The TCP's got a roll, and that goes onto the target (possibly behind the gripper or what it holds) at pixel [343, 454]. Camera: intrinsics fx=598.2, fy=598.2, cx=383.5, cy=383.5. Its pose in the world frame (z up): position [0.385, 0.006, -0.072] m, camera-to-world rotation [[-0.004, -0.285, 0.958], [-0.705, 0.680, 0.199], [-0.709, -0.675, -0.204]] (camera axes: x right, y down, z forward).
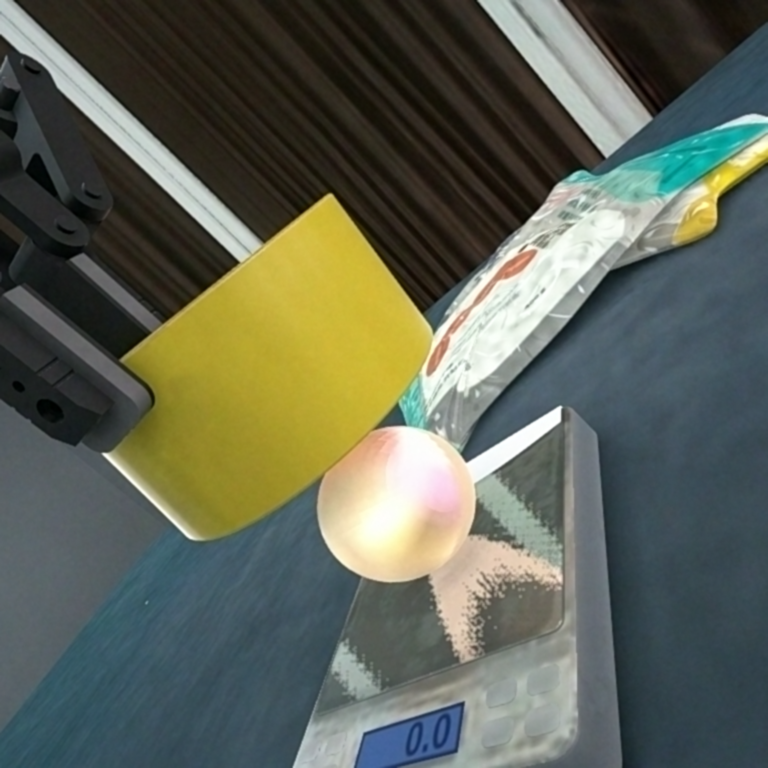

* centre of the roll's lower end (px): (307, 421)
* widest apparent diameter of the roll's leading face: 321 px
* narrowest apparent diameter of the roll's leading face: 84 px
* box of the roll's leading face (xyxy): [185, 323, 434, 542]
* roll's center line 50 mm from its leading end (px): (204, 302)
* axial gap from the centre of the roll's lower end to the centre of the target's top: 15 mm
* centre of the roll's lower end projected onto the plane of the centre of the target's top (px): (340, 450)

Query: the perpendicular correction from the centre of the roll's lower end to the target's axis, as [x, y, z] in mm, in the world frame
[-6.9, -2.1, 0.0]

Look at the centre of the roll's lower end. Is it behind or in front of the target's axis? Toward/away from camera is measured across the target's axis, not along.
behind

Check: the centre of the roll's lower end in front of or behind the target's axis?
behind

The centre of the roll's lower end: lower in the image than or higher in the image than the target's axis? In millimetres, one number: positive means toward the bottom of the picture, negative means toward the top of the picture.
0

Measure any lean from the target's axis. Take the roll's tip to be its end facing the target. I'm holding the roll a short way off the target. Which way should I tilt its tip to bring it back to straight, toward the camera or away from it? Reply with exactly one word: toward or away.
toward

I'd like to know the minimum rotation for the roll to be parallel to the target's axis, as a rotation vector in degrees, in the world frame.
[-8, 4, 0]

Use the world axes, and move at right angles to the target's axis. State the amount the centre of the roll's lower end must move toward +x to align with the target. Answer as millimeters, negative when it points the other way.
-7
